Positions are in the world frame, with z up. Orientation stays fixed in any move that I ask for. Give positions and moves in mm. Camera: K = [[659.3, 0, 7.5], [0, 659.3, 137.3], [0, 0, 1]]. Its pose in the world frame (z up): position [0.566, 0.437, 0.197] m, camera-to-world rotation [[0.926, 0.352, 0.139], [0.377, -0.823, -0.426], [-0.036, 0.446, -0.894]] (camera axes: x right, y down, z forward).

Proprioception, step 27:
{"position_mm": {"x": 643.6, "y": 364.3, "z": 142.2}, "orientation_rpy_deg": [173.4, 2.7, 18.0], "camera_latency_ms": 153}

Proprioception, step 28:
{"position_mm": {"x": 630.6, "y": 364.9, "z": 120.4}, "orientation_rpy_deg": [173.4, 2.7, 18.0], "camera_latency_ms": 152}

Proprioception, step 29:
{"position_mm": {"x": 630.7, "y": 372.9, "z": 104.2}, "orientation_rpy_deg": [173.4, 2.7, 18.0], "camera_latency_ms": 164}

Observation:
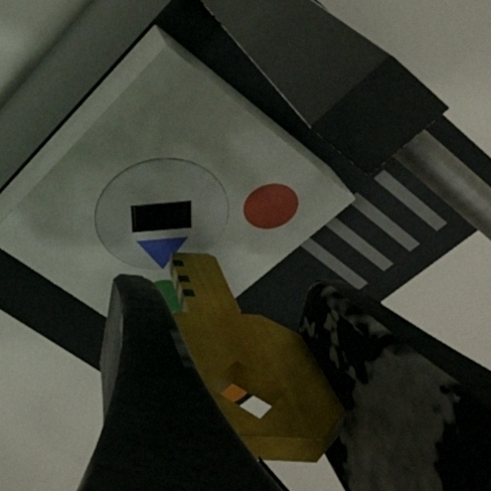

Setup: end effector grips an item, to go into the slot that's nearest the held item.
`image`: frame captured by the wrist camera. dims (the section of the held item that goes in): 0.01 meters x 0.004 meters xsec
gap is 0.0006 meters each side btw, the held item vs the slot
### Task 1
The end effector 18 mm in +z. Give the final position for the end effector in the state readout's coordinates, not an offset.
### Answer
{"x": 630.7, "y": 372.9, "z": 122.2}
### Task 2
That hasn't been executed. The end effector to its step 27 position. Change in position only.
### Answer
{"x": 12.9, "y": -8.6, "z": 38.0}
